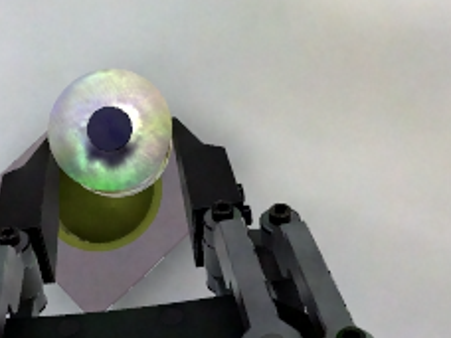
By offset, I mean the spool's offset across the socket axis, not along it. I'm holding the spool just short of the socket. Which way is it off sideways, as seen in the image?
Right.
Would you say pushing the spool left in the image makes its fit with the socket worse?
No
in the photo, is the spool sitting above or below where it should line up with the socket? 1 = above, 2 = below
1
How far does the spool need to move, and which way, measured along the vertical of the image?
13 mm toward the bottom
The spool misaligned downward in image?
No
